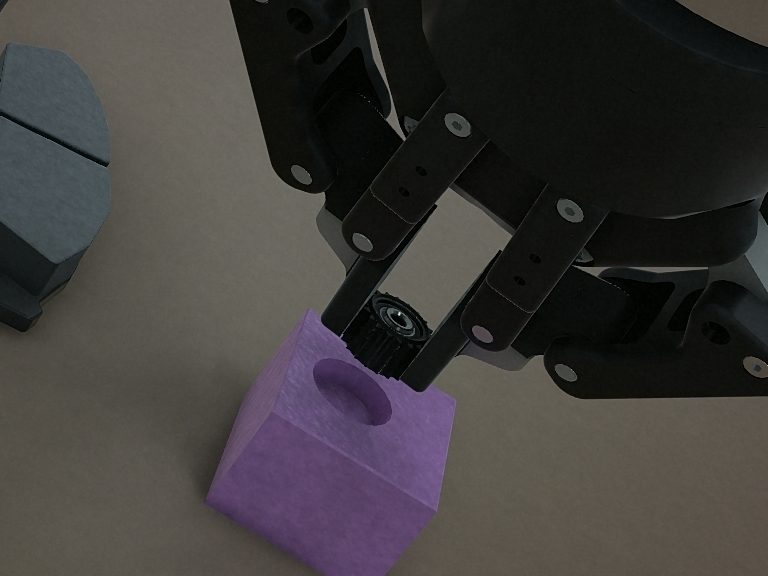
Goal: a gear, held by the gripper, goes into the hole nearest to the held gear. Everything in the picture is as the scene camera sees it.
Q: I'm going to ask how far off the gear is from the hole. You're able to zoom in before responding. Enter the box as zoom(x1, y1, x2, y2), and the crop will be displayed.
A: zoom(250, 270, 440, 460)
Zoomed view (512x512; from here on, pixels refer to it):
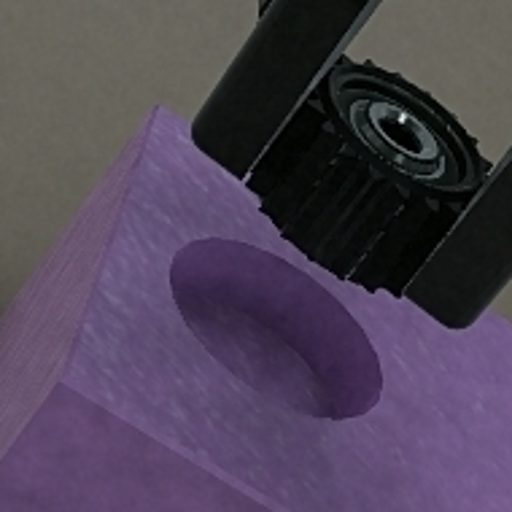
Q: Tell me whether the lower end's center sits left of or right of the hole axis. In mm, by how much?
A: Left, 1.6 mm
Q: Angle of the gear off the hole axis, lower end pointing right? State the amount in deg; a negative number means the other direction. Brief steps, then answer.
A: Lower end at (333, 222)
10 mm back along its center line: (397, 139)
If it were straight, that would be at (395, 140)
The difference has a component of 0.4 px right
At about 11.71 px/mm, that's 0.4 / 11.71 = 0.0 mm
Its upper end leans asin(0.0 / 10) = 0° that way
Answer: 0
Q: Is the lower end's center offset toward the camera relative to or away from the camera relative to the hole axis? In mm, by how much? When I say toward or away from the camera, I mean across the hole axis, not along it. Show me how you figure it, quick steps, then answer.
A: Lower end at (333, 222), hole at (276, 327)
Gap along the axis ≈ 11.7 mm
Pushed straight in, it lands at (262, 316)
Its miss has a component of 0.3 px away from the camera
Scale that way ≈ 5.7 px/mm
Offset = 0.3 / 5.7 = 0.1 mm
Answer: Away, 0.1 mm
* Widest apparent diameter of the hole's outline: 251 px
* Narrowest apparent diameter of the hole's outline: 124 px
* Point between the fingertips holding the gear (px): (379, 161)
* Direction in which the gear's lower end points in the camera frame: [-0.54, 0.72, 0.43]
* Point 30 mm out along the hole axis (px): (463, 82)
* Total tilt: 1°
